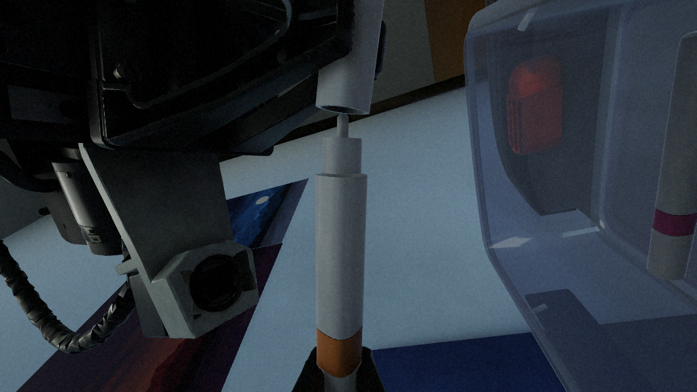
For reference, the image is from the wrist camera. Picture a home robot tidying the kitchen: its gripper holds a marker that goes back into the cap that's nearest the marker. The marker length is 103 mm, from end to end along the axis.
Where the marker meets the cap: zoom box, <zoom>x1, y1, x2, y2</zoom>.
<zoom>250, 60, 440, 250</zoom>
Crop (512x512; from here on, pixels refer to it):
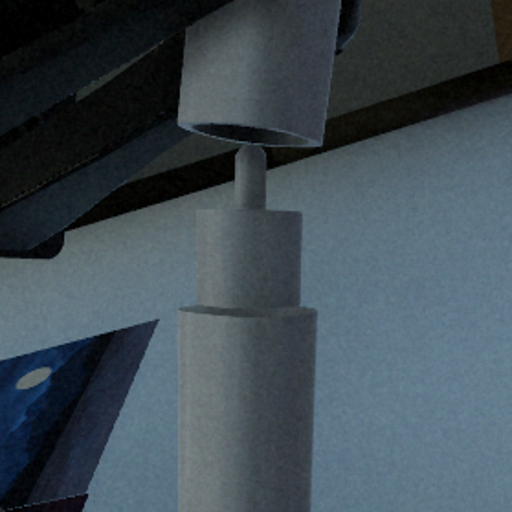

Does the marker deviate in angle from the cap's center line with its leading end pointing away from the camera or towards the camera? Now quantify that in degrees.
Away, 1°

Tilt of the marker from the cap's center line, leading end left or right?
Left

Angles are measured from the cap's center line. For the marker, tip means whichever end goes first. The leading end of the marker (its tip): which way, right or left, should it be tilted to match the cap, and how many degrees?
Right, 6°
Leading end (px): (251, 143)
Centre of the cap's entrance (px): (250, 135)
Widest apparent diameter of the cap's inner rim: 117 px
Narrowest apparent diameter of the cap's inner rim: 16 px
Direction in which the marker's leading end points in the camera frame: [0.02, -0.98, -0.19]
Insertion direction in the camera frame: [0.12, -0.97, -0.19]
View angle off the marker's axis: 83°
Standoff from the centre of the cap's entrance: 1 mm
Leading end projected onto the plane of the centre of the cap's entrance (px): (252, 134)
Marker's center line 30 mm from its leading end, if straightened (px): (217, 445)
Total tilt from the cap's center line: 6°
